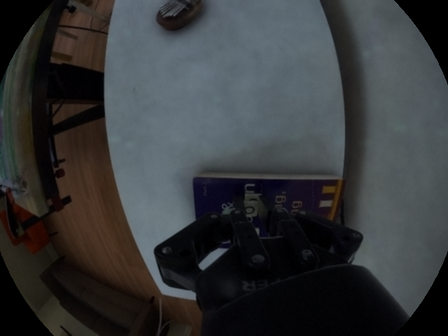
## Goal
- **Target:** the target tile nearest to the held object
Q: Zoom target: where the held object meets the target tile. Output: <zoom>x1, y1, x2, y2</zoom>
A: <zoom>180, 160, 280, 260</zoom>
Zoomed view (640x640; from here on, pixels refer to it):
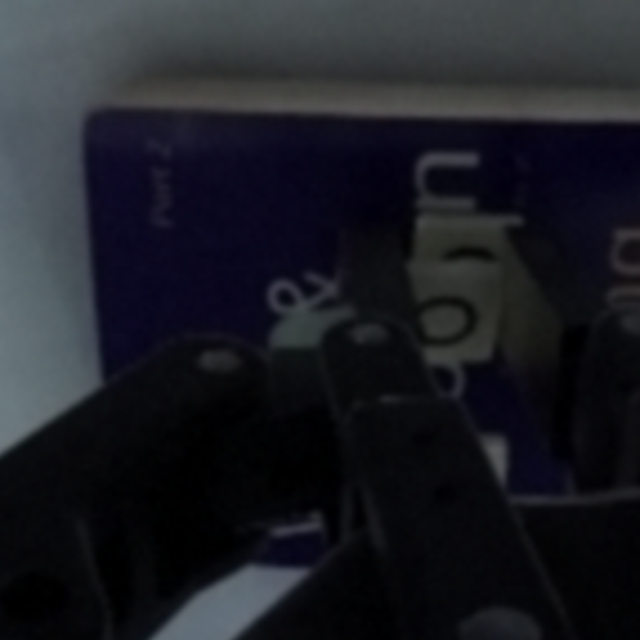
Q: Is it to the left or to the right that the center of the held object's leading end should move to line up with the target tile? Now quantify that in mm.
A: right, 6 mm
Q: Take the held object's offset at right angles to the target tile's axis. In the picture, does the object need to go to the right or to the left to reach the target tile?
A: It needs to go to the right.
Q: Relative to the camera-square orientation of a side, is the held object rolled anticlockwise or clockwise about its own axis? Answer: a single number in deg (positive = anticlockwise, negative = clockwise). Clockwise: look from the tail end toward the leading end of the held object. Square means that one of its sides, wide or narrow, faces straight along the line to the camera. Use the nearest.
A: -15
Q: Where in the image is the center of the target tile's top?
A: (468, 273)
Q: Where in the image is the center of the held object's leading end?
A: (439, 305)
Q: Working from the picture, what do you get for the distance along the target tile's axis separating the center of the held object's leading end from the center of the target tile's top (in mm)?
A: 9 mm
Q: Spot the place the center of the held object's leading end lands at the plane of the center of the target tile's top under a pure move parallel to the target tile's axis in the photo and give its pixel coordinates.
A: (437, 280)
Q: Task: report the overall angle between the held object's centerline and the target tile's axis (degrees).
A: 12°
